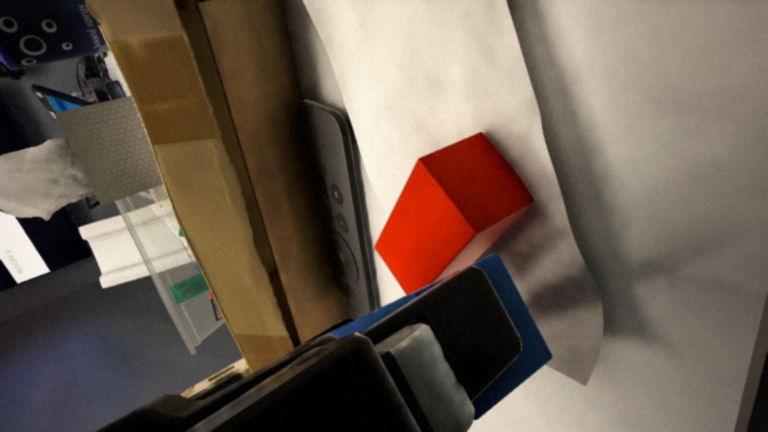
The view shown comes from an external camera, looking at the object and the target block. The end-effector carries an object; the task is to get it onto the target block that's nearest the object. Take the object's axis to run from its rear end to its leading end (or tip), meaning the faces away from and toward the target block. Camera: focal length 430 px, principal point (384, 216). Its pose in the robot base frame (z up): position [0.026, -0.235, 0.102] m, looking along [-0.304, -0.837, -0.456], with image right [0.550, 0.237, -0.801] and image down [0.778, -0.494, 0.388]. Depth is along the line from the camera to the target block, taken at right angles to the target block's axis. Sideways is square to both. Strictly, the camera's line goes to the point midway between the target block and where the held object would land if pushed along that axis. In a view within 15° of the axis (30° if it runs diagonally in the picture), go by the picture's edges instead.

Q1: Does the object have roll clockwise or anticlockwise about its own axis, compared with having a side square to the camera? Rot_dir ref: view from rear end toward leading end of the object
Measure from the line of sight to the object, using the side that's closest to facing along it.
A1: clockwise
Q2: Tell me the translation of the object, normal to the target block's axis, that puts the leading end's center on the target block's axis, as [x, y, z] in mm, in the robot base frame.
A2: [-29.4, -3.7, 0.0]
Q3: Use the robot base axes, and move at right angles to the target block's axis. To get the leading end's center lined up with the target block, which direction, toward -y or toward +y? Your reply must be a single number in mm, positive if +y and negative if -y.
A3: -3.7
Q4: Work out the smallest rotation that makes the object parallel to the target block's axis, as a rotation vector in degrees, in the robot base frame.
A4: [10, 3, 0]
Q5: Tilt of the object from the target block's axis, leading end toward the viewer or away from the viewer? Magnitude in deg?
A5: 9° away
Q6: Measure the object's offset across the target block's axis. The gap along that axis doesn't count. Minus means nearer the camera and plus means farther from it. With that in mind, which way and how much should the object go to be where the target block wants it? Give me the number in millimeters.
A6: +7.7 mm
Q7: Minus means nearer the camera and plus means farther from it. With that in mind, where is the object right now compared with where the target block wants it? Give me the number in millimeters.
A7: -7.7 mm
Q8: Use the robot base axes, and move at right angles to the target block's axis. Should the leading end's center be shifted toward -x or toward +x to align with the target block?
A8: -x
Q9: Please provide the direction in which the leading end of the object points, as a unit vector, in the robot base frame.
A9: [0.05, -0.17, -0.98]
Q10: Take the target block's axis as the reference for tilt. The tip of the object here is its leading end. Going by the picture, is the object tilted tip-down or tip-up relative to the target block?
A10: tip-down
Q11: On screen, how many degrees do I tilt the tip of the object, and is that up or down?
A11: 4°, up
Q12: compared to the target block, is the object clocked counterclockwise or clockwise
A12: clockwise
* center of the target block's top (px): (414, 241)
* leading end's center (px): (455, 325)
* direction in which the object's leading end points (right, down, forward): [0.77, -0.26, 0.58]
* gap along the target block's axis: 7.5 mm
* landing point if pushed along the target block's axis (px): (472, 312)
